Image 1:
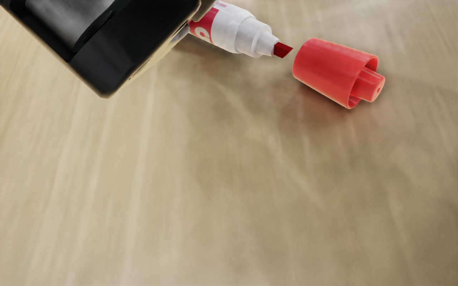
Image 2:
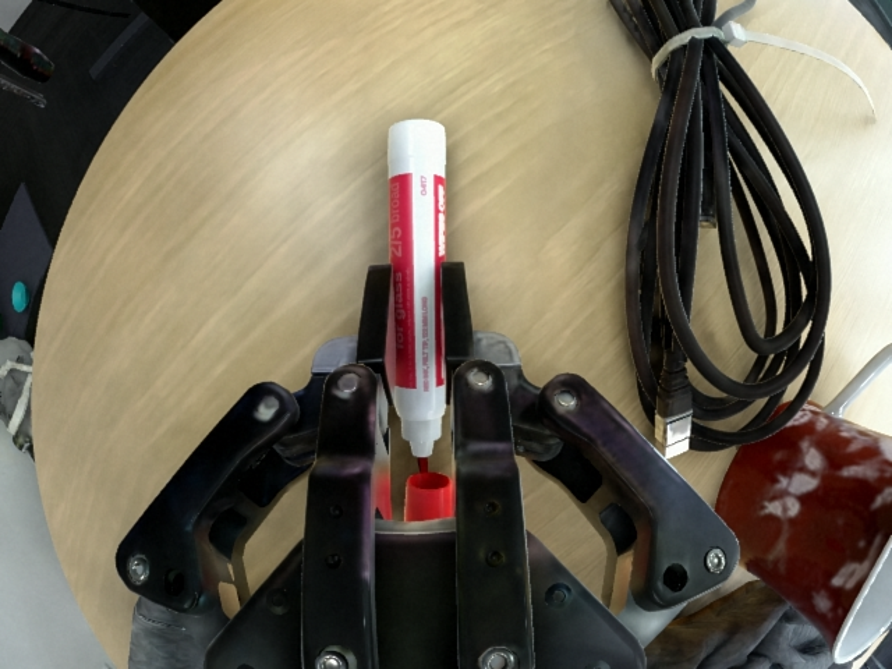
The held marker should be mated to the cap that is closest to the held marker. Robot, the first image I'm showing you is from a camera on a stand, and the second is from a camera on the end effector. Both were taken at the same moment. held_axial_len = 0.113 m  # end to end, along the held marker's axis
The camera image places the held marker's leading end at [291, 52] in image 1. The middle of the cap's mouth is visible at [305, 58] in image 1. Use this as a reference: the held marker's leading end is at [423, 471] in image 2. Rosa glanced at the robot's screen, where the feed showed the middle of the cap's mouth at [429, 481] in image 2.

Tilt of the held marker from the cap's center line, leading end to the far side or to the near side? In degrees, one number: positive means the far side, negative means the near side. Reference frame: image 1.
+1

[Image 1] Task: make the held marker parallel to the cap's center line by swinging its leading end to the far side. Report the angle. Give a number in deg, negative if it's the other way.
-1

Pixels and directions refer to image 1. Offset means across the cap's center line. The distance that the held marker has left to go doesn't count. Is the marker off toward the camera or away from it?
toward

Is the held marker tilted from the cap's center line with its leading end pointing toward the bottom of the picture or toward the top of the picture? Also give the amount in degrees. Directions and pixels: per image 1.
0°

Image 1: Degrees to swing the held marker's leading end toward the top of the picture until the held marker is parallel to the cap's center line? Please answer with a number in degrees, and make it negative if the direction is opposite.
0
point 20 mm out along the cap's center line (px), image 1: [261, 38]
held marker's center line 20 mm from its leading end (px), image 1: [247, 33]
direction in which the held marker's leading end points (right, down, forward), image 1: [0.76, 0.47, -0.44]
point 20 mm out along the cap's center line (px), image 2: [428, 427]
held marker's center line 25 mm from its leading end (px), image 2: [421, 401]
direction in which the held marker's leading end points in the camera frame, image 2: [0.02, 0.99, 0.12]
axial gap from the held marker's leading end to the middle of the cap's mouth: 4.6 mm
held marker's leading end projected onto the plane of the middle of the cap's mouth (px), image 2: [423, 483]
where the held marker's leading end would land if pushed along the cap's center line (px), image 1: [301, 57]

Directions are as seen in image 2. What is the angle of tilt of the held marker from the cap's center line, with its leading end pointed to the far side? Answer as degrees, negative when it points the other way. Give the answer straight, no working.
+1

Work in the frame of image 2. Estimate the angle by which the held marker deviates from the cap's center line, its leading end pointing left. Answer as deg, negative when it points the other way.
-1
